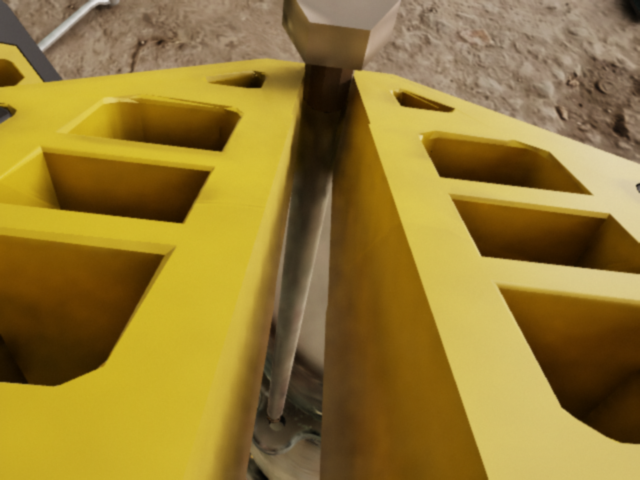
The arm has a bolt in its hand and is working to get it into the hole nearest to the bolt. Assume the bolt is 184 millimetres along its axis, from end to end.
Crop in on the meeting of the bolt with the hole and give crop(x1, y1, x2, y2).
crop(230, 360, 330, 460)
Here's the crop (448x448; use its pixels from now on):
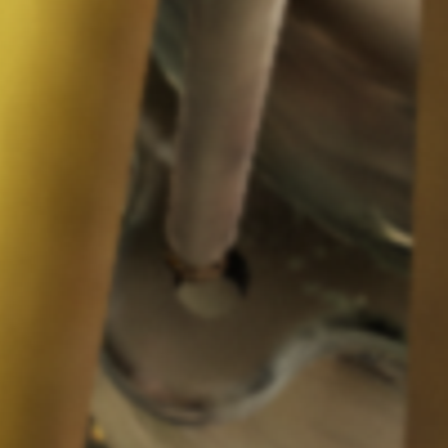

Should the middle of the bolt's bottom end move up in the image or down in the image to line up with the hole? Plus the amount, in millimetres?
2.0 mm down

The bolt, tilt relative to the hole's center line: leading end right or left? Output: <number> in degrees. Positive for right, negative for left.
-1

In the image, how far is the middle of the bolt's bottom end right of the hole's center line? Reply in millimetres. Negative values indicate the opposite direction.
-1.3

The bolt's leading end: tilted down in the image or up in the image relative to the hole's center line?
up

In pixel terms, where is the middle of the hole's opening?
(211, 279)

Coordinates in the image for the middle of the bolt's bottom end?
(197, 251)

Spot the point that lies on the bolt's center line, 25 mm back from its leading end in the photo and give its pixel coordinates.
(209, 177)

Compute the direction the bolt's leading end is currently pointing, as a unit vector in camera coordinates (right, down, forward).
[-0.10, 0.47, 0.88]

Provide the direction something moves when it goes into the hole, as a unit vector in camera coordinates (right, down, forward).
[-0.09, 0.50, 0.86]

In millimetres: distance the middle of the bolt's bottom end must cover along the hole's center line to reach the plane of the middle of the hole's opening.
Can't tell exactly when looking along the axis: probably 0 to 3 mm. A look from the side would settle it.

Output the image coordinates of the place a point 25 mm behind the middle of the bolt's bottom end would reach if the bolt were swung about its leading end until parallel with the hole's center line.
(206, 162)

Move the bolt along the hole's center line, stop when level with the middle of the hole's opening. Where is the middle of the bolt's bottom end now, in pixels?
(196, 252)
